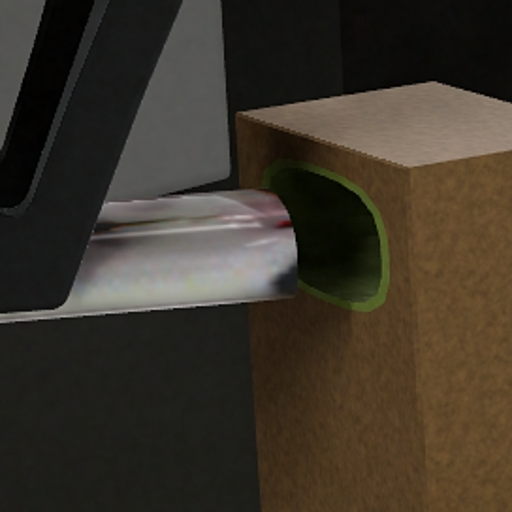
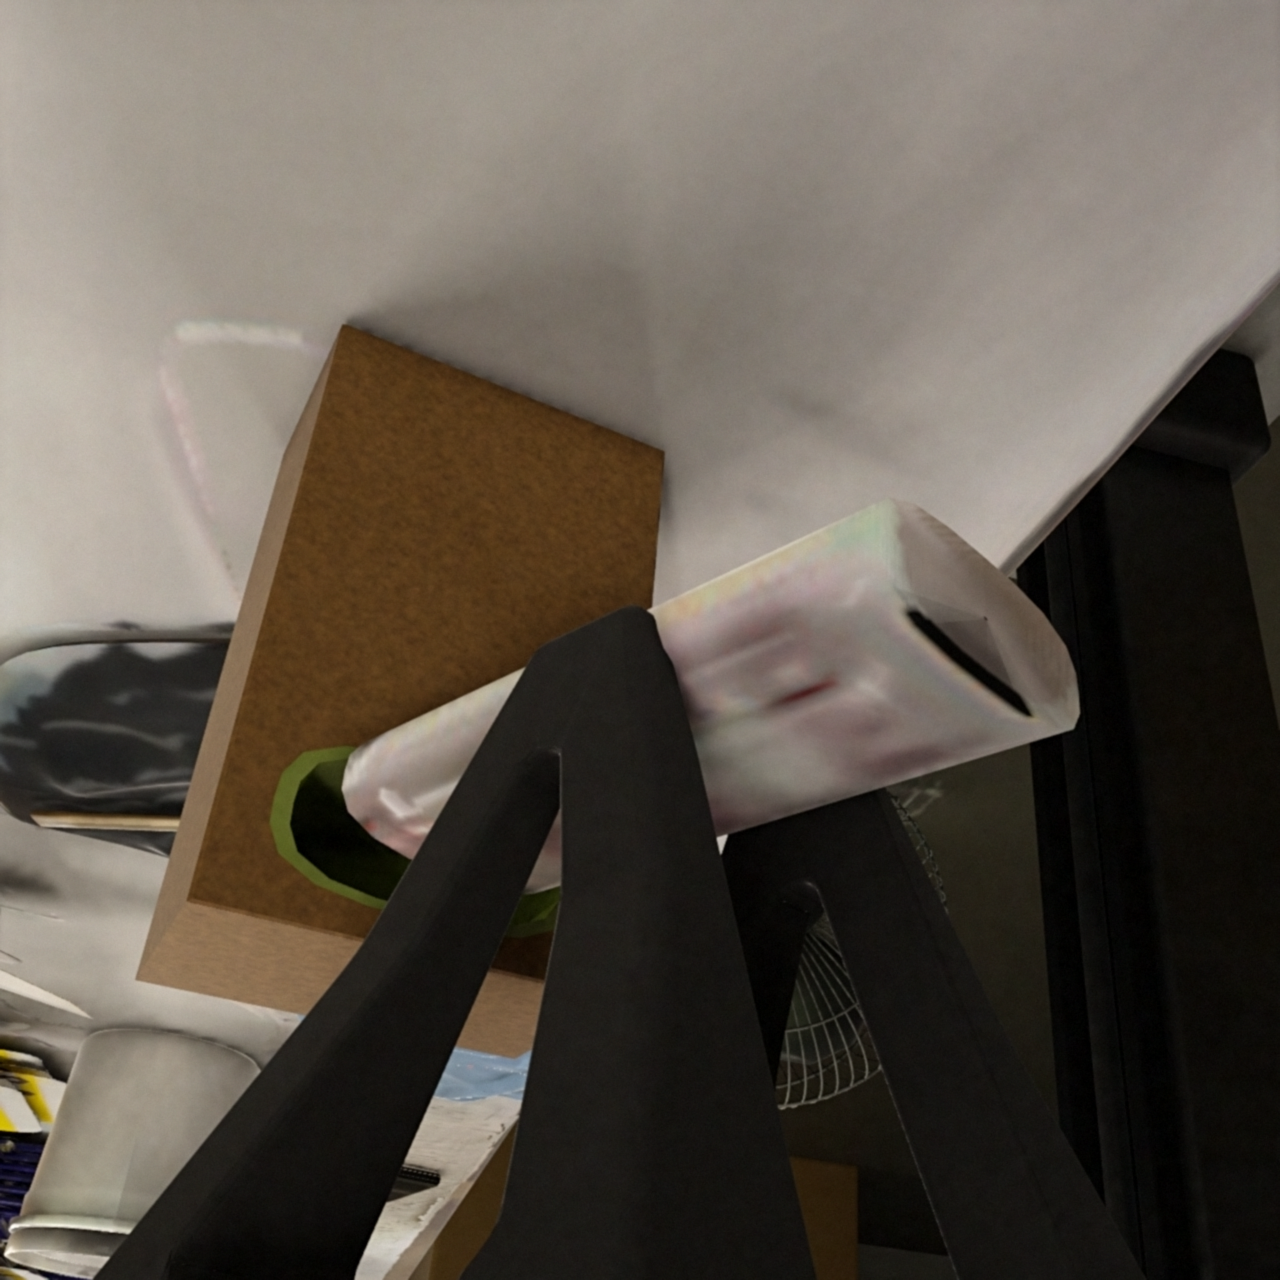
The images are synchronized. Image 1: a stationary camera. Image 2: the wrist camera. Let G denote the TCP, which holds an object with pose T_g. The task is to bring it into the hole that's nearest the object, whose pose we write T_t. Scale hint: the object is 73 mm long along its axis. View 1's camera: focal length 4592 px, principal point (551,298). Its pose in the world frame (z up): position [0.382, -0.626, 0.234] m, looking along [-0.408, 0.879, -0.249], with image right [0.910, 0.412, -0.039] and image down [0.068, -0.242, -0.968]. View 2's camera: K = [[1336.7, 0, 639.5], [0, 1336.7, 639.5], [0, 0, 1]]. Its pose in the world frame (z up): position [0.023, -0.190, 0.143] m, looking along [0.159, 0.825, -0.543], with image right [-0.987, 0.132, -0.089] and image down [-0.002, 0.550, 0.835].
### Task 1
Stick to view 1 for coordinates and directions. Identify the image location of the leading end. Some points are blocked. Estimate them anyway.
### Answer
(280,242)
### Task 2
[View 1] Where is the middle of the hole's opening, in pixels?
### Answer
(323,234)
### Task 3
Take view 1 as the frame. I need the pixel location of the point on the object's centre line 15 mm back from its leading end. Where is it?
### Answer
(179,250)
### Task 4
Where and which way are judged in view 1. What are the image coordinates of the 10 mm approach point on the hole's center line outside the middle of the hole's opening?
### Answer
(263,245)
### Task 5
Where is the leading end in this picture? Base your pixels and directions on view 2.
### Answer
(451,820)
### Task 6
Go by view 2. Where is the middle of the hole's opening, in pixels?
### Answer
(433,841)
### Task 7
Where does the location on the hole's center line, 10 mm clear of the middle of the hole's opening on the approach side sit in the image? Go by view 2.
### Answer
(462,813)
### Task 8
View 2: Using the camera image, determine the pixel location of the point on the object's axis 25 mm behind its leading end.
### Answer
(596,765)
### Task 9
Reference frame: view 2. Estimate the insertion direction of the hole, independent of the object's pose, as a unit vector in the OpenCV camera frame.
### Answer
[-0.46, 0.45, 0.77]
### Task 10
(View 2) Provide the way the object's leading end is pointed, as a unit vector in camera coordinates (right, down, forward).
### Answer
[-0.71, 0.32, 0.63]
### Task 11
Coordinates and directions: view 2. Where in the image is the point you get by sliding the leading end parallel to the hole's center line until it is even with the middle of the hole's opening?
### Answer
(430,841)
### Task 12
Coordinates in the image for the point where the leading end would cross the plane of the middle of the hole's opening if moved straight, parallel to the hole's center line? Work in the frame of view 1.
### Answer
(324,234)
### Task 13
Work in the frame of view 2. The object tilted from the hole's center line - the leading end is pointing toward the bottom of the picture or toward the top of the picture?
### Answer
Up
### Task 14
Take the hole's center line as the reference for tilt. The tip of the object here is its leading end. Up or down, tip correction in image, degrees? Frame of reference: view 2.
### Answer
Down 2.3°
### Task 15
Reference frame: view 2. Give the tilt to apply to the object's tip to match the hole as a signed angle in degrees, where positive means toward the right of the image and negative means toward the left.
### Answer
+18.2°
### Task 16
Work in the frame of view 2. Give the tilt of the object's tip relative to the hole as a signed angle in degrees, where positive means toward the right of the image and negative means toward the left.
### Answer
-18.2°
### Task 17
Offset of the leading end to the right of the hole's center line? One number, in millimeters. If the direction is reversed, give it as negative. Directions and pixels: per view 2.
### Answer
-0.4
